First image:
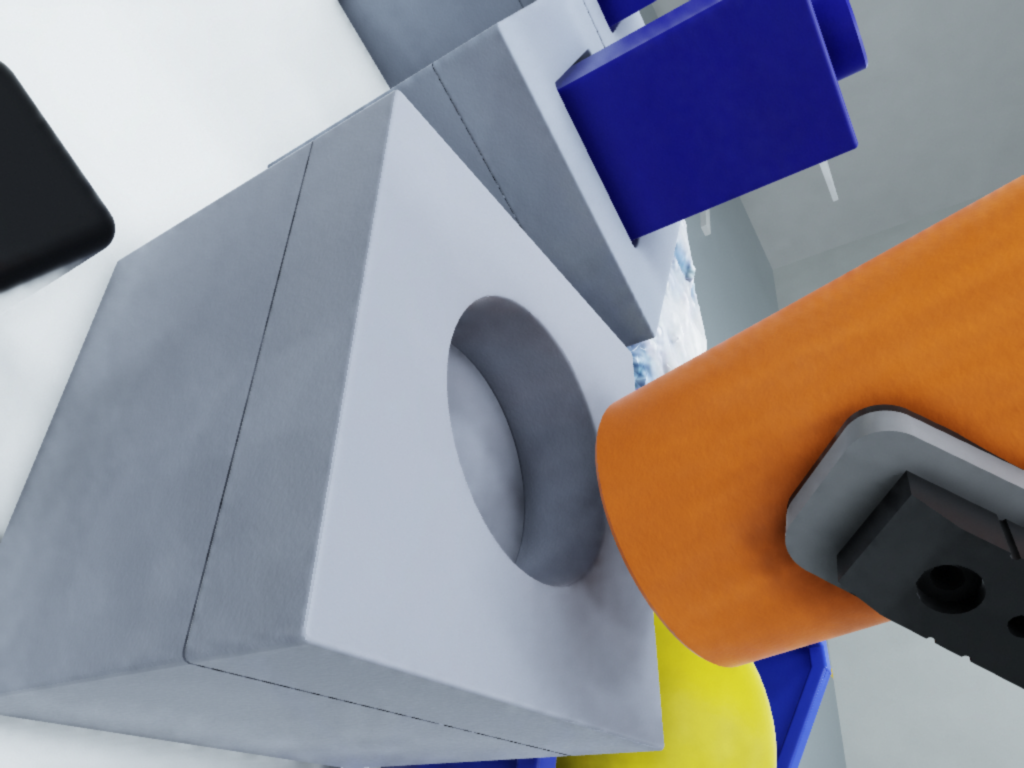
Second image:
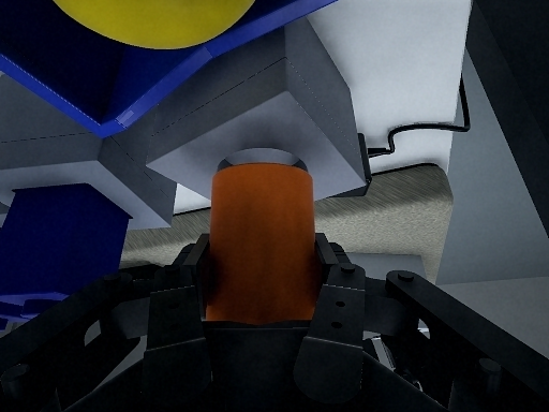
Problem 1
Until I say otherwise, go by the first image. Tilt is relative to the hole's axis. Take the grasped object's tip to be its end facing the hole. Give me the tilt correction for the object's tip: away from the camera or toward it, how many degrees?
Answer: Toward the camera, 5°

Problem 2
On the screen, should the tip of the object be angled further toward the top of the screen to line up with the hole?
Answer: Yes

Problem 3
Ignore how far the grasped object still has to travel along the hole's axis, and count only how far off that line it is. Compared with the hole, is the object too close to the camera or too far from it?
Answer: Too far

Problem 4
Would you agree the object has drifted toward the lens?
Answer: No

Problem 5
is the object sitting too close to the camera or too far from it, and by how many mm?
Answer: too far from the camera, 9.9 mm

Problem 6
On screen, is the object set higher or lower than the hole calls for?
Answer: lower

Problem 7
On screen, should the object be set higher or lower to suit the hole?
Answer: higher
